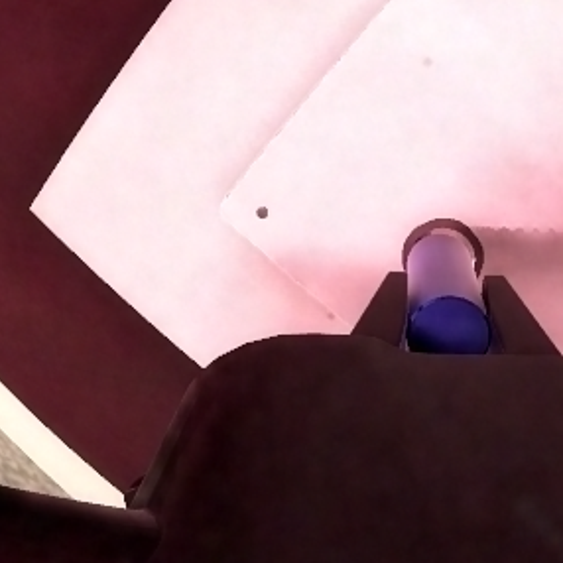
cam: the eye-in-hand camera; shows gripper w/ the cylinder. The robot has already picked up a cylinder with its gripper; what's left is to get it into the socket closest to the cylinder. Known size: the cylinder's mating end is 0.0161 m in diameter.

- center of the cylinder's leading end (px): (439,264)
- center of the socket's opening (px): (442,258)
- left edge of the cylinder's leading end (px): (407,259)
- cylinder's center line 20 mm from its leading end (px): (442,288)
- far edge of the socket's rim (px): (437,288)
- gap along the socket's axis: 12.1 mm
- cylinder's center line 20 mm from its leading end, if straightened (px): (433,294)
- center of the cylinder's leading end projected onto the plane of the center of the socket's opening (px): (442,249)

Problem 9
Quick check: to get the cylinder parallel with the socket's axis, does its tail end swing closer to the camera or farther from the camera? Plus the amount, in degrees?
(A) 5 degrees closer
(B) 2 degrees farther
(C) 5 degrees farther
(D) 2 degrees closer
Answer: C

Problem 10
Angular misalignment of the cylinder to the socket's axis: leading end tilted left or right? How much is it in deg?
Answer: 5 degrees left

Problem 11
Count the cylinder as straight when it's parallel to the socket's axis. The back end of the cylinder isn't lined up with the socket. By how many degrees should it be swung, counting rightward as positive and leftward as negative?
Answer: -5°

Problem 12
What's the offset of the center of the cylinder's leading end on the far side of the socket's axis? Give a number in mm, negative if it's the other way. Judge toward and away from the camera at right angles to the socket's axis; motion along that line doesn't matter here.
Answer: -2.6
